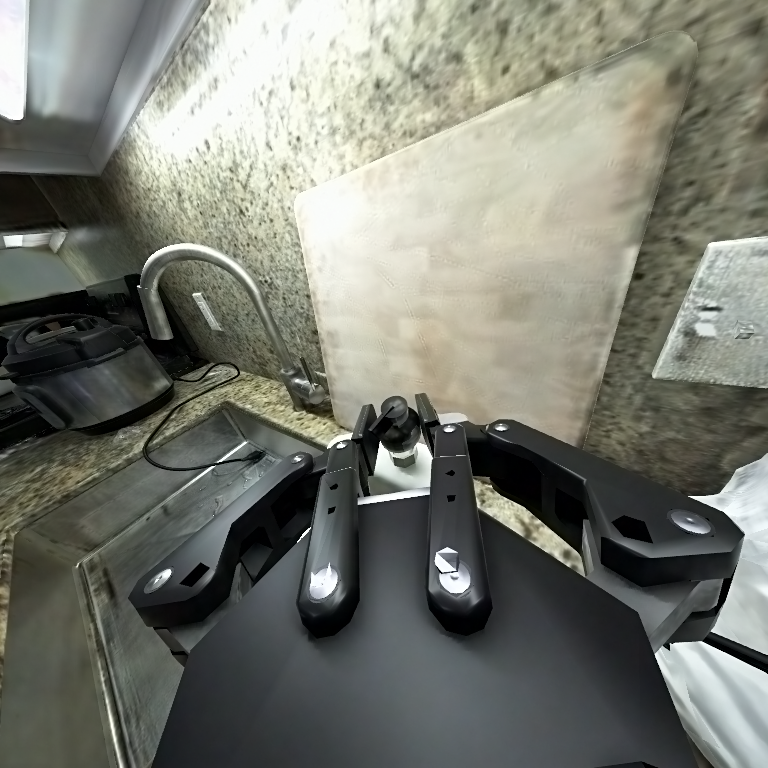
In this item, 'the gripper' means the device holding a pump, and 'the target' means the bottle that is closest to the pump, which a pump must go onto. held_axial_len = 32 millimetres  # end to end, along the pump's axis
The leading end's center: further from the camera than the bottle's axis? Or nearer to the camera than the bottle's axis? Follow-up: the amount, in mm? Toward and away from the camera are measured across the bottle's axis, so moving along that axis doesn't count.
8.9 mm nearer
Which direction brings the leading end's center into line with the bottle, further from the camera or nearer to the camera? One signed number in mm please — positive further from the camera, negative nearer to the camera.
8.9
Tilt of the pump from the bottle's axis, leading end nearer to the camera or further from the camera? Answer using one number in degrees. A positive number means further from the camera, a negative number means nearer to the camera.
18
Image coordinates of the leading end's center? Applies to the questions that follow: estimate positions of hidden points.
(400, 434)
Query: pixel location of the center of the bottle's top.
(402, 447)
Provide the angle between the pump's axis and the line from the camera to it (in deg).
28
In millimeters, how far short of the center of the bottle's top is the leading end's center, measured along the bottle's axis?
20.5 mm
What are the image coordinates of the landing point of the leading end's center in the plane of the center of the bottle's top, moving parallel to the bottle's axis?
(404, 457)
